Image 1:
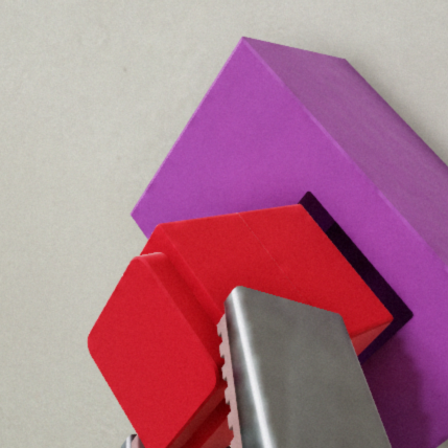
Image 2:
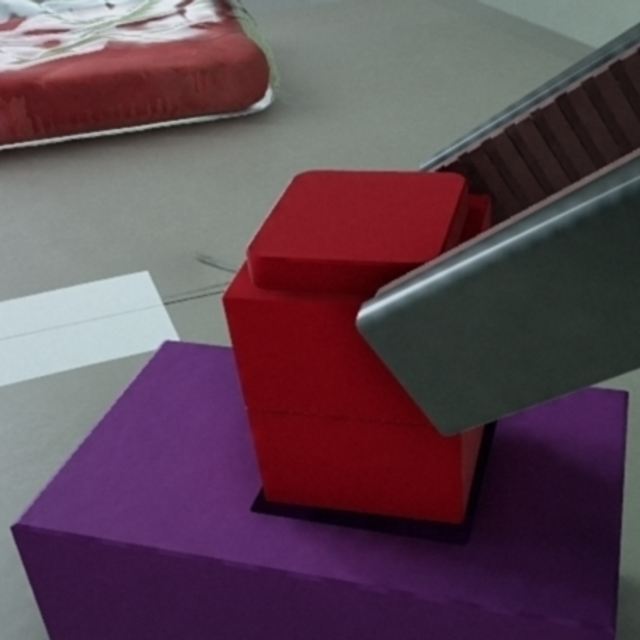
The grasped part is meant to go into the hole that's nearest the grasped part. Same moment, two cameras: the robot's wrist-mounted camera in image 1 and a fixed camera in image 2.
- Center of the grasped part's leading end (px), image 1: (304, 305)
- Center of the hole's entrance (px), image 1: (311, 302)
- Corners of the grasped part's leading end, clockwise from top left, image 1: (300, 202), (395, 318), (309, 404), (231, 295)
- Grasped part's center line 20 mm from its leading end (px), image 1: (241, 327)
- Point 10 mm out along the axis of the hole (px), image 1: (284, 311)
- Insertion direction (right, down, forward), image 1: [0.59, -0.12, 0.80]
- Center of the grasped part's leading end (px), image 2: (383, 445)
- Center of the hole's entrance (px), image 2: (381, 458)
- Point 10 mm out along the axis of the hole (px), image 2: (379, 411)
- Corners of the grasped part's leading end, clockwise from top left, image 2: (319, 380), (491, 394), (462, 524), (264, 501)
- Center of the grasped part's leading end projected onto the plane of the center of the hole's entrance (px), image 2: (383, 458)
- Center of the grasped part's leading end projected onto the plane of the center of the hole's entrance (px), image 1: (312, 303)
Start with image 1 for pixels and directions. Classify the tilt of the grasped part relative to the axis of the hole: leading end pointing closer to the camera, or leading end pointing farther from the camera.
Closer
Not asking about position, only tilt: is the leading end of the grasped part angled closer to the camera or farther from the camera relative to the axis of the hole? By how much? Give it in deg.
4° closer
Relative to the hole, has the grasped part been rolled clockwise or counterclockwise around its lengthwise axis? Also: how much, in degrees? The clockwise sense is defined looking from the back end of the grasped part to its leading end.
1° counterclockwise
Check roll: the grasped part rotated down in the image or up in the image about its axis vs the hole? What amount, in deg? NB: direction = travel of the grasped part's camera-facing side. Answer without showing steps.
1° up
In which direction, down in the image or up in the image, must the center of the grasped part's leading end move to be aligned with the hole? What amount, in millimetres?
0 mm
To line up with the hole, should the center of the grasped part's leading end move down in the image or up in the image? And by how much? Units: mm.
0 mm
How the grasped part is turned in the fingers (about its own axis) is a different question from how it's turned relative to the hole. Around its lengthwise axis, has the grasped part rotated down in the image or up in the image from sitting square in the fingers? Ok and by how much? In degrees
1° down
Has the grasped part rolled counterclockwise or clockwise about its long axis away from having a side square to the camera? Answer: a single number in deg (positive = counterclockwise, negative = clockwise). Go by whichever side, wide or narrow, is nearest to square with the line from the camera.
25
